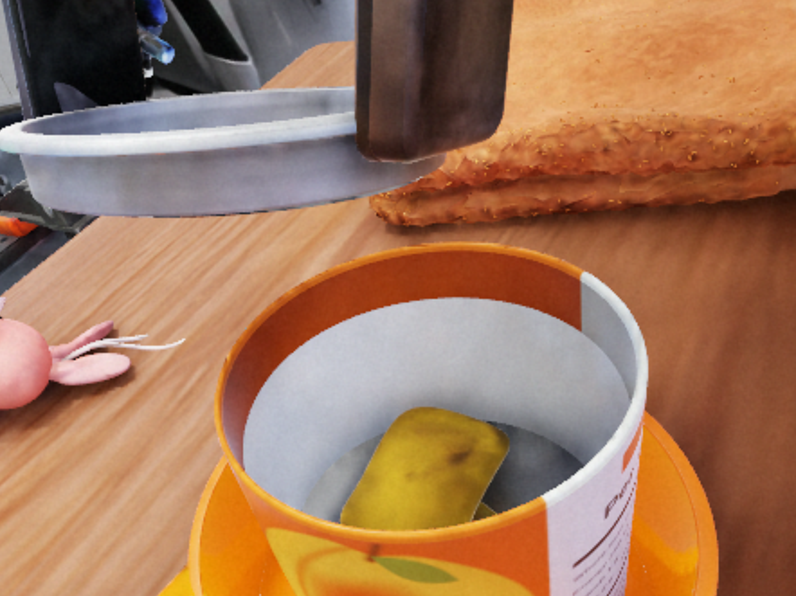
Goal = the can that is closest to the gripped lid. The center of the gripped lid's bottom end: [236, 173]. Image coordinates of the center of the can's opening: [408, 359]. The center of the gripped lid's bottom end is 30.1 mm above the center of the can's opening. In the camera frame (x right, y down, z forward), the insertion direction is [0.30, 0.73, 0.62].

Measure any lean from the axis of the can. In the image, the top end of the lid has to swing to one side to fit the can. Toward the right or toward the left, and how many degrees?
Toward the left, 14°
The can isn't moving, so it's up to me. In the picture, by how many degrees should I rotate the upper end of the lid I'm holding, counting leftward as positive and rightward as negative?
14°
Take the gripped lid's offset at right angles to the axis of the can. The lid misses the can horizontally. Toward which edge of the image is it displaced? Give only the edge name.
left
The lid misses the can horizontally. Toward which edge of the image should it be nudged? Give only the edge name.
right
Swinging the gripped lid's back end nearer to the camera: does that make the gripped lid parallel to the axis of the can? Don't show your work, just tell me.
yes
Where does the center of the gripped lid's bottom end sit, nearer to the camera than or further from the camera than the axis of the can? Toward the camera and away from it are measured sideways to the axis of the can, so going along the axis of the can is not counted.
further
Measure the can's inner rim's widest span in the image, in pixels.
422 px
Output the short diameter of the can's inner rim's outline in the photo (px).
277 px
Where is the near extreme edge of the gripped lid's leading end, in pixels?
[245, 219]
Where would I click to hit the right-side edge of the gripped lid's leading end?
[439, 159]
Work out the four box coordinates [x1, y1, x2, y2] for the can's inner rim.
[220, 245, 637, 529]
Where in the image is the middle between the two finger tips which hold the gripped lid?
[234, 175]
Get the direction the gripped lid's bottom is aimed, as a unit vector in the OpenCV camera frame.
[0.07, 0.90, 0.43]
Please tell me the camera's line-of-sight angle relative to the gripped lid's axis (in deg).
80°
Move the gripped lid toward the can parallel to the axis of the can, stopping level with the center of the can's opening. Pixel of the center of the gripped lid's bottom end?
[289, 325]
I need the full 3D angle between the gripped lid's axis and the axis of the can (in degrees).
20°
